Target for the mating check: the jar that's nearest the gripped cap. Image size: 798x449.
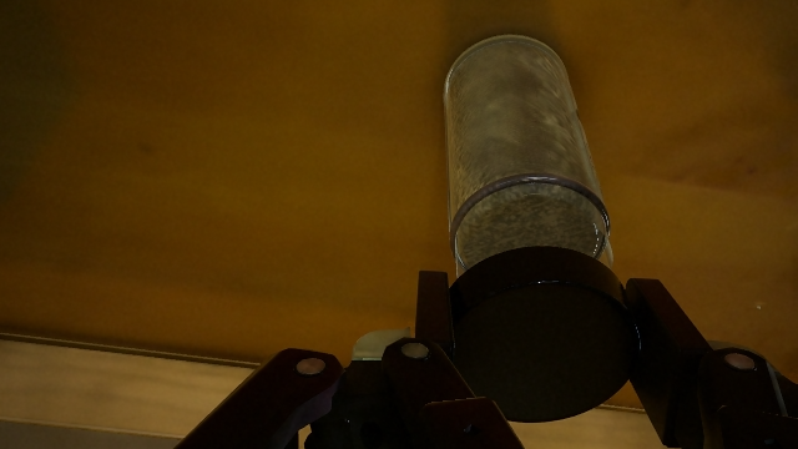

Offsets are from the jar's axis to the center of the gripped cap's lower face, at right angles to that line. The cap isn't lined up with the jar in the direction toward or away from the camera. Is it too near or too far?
Too near
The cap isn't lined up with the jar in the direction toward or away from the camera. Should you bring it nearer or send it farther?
Farther
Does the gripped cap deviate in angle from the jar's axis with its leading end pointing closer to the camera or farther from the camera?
Farther
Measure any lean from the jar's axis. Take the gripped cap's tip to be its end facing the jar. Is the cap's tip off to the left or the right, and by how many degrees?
The left, 2°
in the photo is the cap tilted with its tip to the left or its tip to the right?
left
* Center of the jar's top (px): (533, 269)
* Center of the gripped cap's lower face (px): (532, 320)
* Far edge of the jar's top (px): (540, 318)
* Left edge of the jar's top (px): (457, 279)
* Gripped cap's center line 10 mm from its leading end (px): (538, 351)
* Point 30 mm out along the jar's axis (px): (548, 364)
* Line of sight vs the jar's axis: 47°
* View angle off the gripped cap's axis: 44°
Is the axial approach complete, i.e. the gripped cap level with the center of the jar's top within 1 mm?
No
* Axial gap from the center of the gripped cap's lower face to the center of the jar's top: 19.6 mm
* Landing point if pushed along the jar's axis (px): (523, 260)
